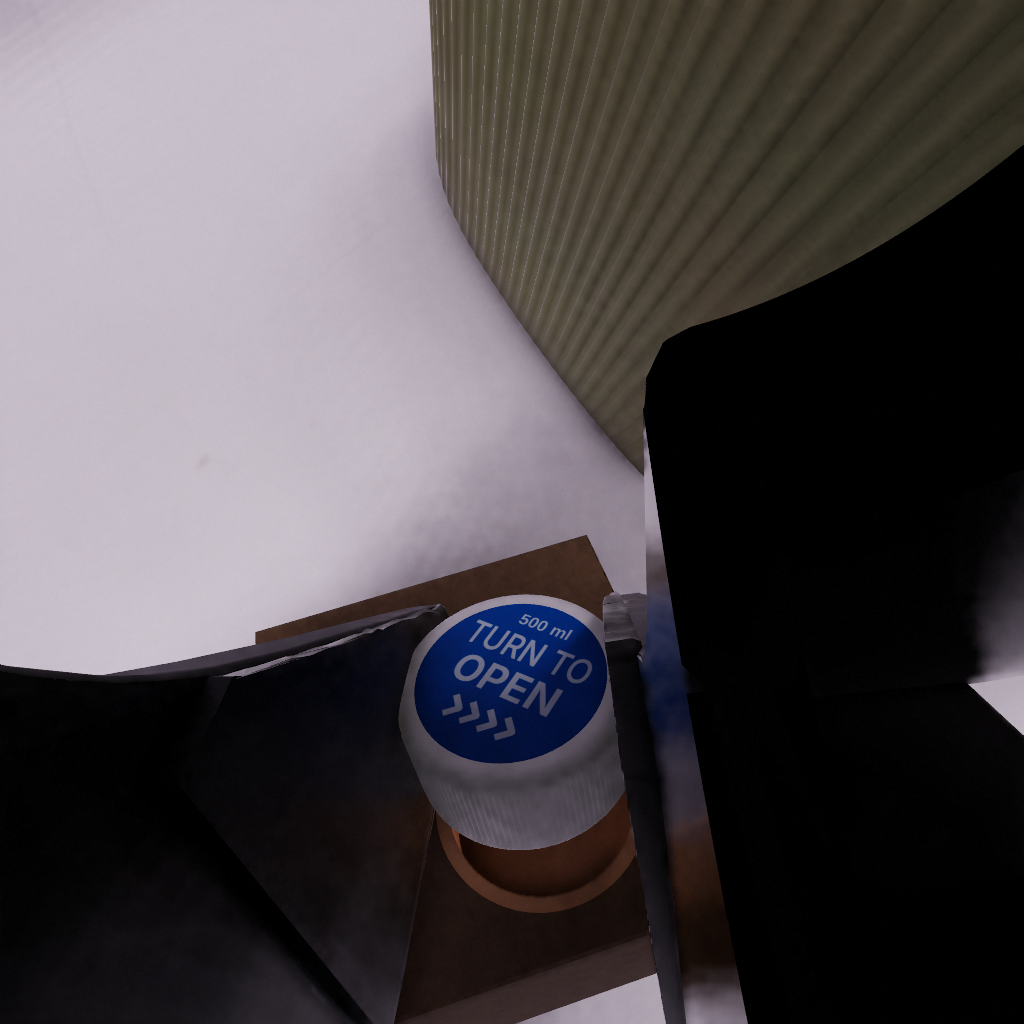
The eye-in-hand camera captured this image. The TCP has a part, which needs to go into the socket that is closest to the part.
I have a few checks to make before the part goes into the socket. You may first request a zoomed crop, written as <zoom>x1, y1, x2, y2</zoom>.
<zoom>220, 484, 760, 1024</zoom>
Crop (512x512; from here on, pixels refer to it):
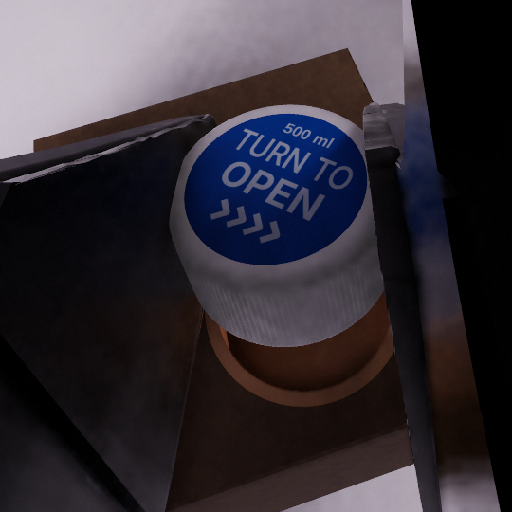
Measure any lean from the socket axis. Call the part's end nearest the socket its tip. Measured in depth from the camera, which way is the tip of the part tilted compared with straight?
Toward the camera
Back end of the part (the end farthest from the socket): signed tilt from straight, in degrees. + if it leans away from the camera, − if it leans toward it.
7°
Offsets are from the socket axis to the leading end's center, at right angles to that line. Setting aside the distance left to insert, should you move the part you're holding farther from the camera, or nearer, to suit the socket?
Farther
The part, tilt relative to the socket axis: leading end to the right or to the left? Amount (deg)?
0 degrees
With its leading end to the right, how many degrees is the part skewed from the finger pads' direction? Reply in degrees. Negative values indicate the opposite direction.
-1
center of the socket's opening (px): x=303, y=295
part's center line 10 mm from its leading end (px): x=280, y=203
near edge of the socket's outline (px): x=326, y=388
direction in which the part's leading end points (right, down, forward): [0.16, 0.77, 0.62]
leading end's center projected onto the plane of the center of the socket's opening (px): x=310, y=322
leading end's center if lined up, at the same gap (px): x=283, y=214
